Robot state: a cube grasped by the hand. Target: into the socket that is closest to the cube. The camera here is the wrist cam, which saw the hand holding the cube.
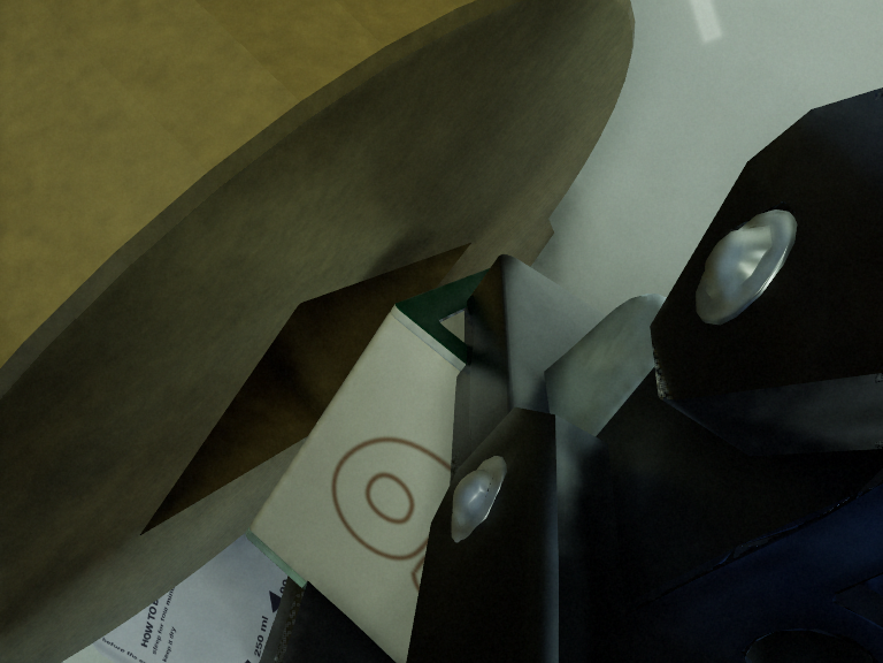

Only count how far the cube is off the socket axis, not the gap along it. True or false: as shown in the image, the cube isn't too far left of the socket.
True
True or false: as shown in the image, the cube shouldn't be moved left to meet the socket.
False
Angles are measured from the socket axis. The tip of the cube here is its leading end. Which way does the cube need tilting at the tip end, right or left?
Right
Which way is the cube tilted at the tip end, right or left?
Left
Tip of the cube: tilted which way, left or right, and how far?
6° to the left
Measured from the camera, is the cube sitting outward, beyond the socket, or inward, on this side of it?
Outward
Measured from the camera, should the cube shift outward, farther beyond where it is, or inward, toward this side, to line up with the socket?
Inward
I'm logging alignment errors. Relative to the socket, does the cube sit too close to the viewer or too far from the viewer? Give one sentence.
It sits too far from the viewer.
